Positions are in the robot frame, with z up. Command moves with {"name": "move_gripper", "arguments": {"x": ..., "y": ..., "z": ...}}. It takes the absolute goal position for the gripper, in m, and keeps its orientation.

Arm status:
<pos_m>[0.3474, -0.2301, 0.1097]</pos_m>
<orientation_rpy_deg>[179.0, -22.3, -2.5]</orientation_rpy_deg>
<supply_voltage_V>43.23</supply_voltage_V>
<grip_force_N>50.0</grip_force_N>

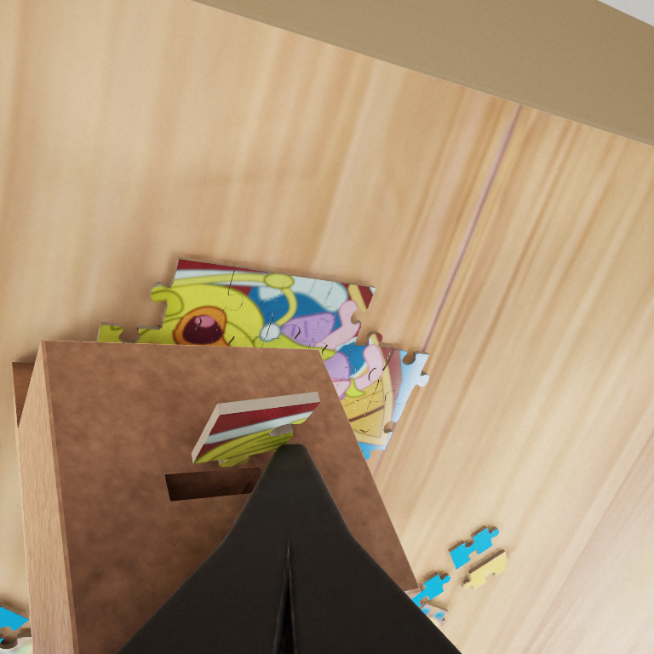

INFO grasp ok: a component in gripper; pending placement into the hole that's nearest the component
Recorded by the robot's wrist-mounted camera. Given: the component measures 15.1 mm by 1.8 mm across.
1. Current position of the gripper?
[0.3474, -0.2301, 0.1097]
